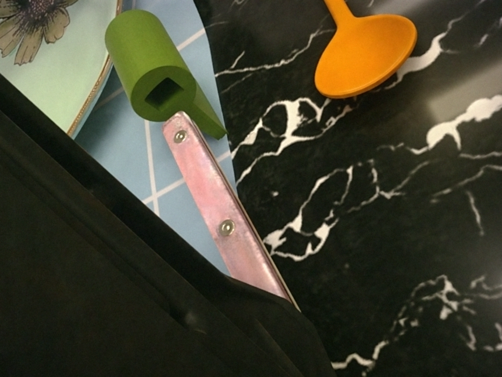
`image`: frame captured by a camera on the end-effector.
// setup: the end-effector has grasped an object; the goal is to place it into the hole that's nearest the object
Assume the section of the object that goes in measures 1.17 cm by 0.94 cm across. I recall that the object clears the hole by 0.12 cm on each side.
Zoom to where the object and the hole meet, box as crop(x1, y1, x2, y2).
crop(80, 50, 220, 190)
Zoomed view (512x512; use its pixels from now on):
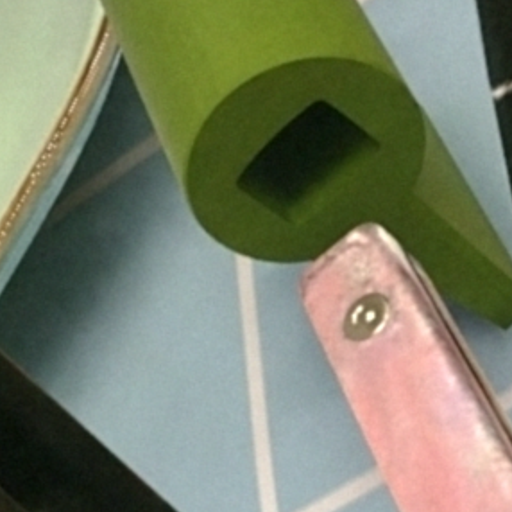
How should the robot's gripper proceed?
Twist the object 6° counterclockwise, as seen from its rear end. Then guide it straight in.
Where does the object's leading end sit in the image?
(353, 265)
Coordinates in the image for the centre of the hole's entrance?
(308, 164)
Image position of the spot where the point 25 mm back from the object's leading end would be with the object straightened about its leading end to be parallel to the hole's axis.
(432, 422)
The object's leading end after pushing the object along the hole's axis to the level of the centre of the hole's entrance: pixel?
(302, 165)
